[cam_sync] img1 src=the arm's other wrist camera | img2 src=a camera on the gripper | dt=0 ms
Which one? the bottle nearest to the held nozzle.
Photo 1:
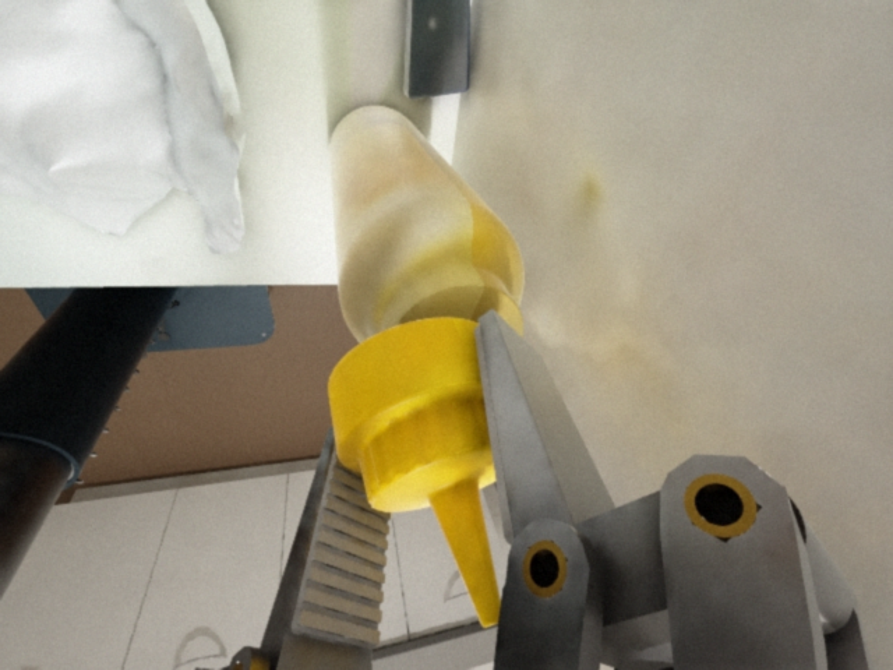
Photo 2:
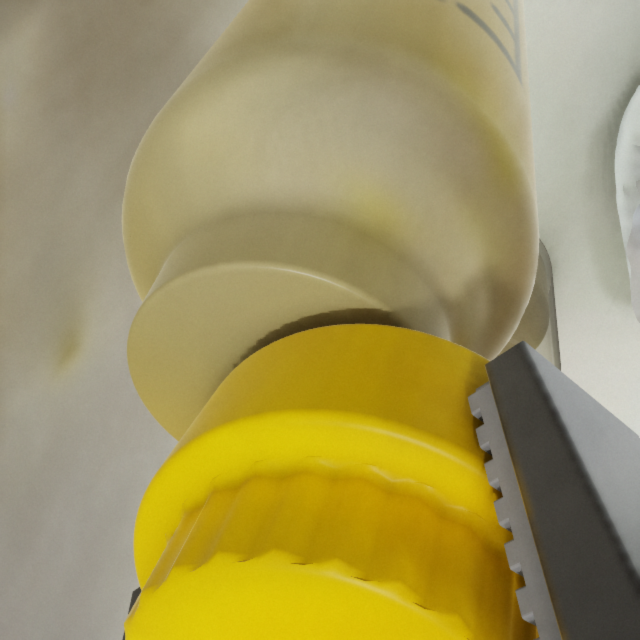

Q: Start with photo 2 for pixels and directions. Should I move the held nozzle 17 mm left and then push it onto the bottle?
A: No. Tilt the held nozzle's tail end 6.4° right and 13.4° farther from the camera, pivoting on its leading end. Then make that move, and guide it straight on.
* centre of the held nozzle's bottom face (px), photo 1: (417, 373)
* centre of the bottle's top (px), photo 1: (458, 346)
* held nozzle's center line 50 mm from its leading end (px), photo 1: (471, 549)
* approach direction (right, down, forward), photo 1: [-0.24, -0.61, 0.75]
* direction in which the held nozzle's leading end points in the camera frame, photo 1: [-0.30, -0.78, 0.56]
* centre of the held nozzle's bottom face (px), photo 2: (380, 495)
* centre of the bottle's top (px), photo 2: (280, 396)
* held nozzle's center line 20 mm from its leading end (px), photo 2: (347, 610)
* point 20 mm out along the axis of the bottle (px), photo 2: (246, 506)
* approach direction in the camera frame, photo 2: [0.18, -0.65, 0.73]
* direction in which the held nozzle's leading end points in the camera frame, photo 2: [0.26, -0.44, 0.86]
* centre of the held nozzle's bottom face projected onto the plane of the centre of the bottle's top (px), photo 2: (390, 422)
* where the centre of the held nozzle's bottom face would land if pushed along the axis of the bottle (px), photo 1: (410, 346)

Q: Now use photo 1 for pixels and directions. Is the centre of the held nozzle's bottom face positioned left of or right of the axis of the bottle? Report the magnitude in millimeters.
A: left, 16 mm

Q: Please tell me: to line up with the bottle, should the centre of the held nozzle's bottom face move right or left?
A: right
